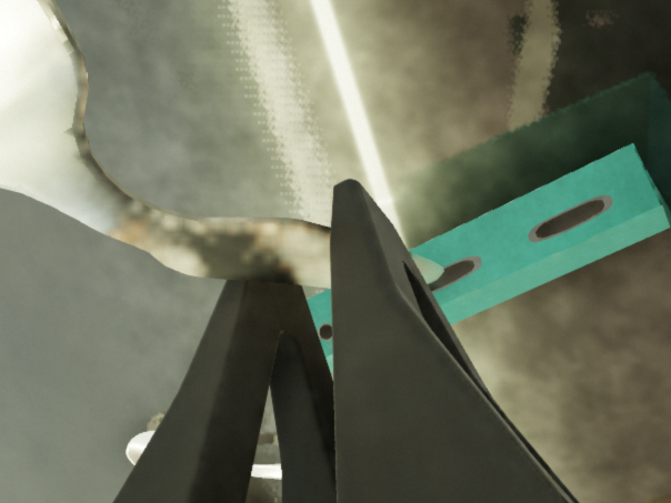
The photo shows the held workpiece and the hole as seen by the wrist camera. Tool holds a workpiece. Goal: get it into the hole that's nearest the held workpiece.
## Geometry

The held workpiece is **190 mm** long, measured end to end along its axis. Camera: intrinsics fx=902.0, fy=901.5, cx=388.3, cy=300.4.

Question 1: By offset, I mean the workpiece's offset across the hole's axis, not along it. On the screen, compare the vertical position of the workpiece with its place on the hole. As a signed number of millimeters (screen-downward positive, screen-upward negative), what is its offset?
+1.8 mm
